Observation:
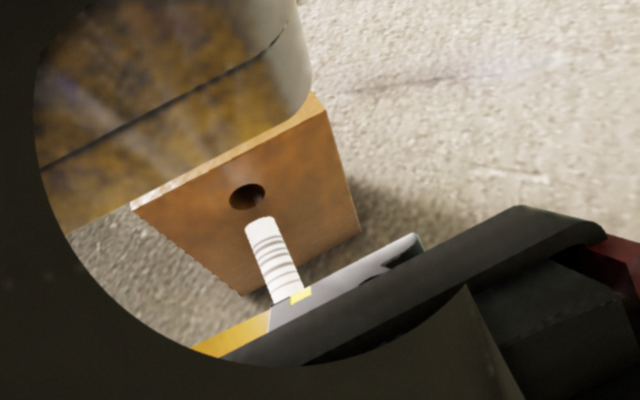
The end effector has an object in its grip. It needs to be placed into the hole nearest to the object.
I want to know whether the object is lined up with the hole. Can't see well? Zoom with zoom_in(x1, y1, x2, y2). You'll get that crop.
zoom_in(190, 160, 350, 320)
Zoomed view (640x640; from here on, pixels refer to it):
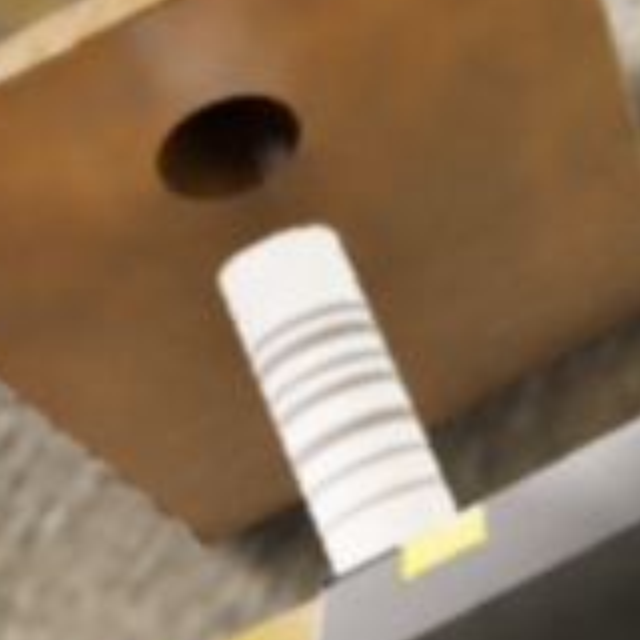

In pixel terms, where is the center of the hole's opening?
(229, 149)

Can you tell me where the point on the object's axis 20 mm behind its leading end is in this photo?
(365, 467)

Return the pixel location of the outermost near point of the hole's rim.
(209, 103)

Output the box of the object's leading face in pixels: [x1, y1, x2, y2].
[219, 226, 335, 290]

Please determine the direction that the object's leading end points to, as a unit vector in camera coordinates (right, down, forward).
[-0.42, -0.84, 0.35]

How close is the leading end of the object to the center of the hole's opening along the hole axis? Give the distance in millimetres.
13.0 mm

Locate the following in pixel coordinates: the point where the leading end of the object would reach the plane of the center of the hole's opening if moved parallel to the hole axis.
(232, 154)

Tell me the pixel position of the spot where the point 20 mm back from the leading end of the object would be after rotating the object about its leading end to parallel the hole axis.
(360, 445)

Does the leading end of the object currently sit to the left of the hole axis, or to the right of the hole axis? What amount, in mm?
right, 0.1 mm

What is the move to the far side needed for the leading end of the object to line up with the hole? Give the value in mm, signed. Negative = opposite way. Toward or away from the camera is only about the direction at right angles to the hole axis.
-0.8

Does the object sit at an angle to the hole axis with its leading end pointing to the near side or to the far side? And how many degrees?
near side, 14°

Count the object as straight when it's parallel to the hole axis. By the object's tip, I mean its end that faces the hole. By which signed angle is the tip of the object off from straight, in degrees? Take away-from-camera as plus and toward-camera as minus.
-14°
